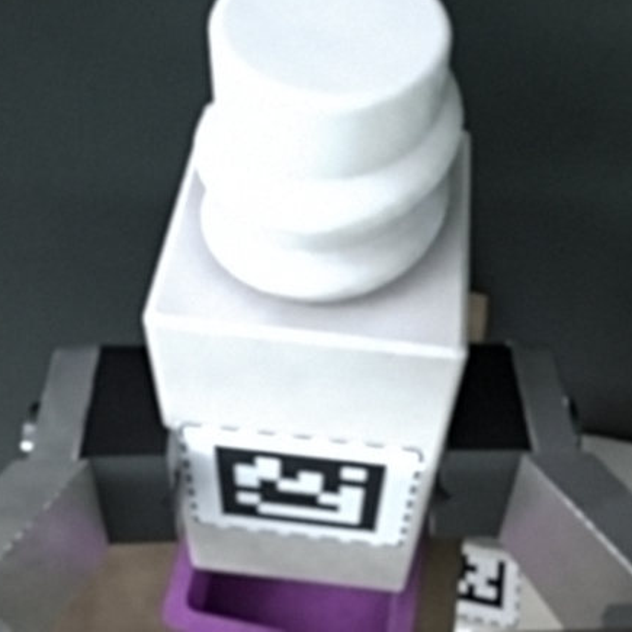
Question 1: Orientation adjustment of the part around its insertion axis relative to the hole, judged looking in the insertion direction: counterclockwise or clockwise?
clockwise
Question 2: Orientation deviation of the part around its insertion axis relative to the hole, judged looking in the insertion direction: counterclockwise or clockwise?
counterclockwise
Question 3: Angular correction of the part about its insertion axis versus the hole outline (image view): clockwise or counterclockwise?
clockwise
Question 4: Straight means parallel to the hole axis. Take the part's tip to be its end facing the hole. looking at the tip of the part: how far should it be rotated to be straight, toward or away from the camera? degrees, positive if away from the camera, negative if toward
+2°
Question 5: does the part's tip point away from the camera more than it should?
no
